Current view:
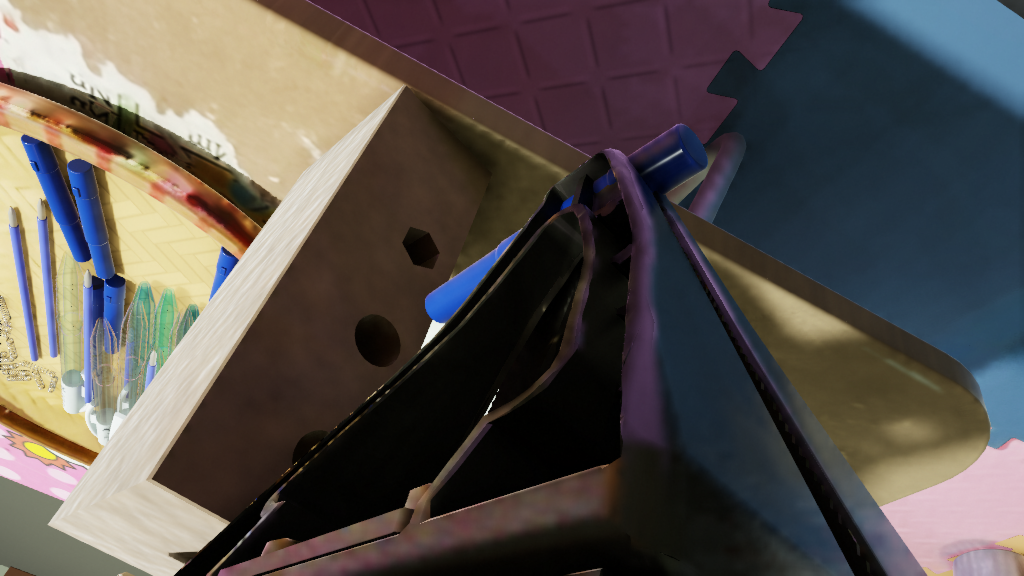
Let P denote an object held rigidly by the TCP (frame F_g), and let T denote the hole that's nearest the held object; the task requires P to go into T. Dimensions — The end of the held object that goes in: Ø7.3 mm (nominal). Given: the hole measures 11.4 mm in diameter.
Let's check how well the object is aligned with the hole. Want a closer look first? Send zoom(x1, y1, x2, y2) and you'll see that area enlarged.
zoom(300, 260, 500, 460)
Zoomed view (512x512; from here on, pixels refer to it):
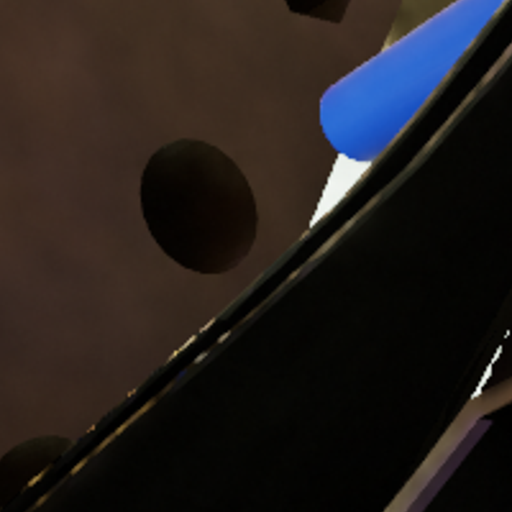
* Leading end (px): (352, 124)
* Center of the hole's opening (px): (200, 205)
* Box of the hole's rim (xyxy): [140, 139, 257, 273]
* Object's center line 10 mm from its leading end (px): (439, 68)
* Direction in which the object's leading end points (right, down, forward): [-0.68, 0.41, 0.61]
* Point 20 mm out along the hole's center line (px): (359, 125)
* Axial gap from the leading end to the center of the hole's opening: 20.9 mm
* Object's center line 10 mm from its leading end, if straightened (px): (444, 77)
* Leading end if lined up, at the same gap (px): (367, 121)
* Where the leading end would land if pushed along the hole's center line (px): (184, 209)

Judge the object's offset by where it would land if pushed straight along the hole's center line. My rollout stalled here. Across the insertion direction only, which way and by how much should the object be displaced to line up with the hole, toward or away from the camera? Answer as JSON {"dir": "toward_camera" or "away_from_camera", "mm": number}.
{"dir": "away_from_camera", "mm": 1.6}

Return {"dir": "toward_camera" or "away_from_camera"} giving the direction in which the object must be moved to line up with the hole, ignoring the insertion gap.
{"dir": "away_from_camera"}

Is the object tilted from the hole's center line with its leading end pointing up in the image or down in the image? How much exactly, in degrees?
4.0° down

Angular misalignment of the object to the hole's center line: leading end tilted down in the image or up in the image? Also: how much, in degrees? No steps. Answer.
4.0° down
